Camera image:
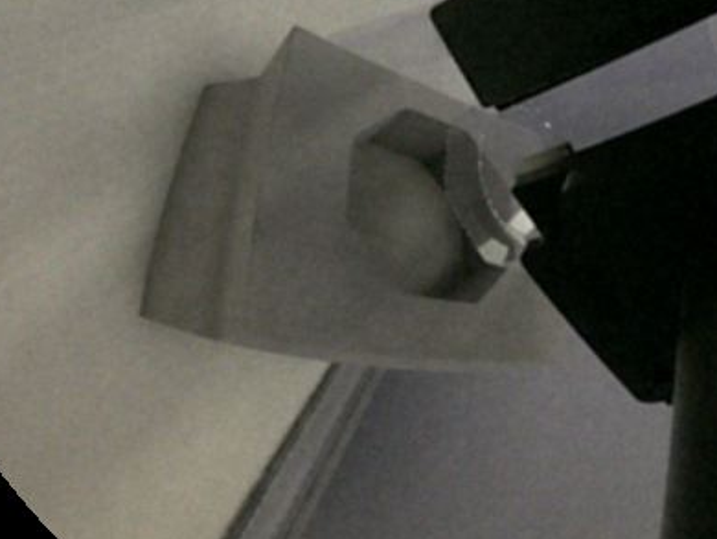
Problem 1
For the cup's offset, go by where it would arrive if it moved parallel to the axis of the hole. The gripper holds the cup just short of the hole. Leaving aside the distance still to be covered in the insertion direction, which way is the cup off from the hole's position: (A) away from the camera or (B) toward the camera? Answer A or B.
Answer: A
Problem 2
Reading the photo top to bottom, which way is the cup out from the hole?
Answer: Toward the bottom
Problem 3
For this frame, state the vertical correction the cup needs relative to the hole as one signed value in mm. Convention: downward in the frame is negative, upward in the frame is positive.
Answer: +6 mm
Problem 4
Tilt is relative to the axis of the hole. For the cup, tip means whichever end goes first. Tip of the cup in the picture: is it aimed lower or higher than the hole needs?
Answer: higher
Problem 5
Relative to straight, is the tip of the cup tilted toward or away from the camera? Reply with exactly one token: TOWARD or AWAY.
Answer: TOWARD
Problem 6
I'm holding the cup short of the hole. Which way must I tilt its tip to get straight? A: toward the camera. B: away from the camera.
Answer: B
